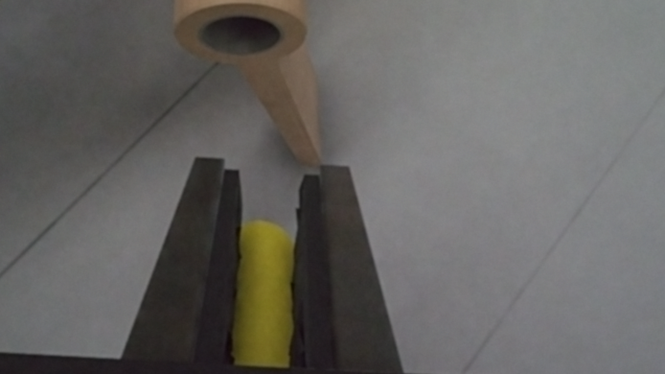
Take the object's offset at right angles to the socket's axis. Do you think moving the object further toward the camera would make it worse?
No

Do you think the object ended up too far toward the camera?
No

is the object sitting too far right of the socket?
yes

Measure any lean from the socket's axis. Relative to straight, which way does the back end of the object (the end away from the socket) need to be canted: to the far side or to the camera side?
Far side

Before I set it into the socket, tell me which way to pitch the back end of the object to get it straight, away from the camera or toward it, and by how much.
Away from the camera by 8.4°

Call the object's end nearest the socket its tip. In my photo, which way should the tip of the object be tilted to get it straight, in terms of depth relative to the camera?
Toward the camera
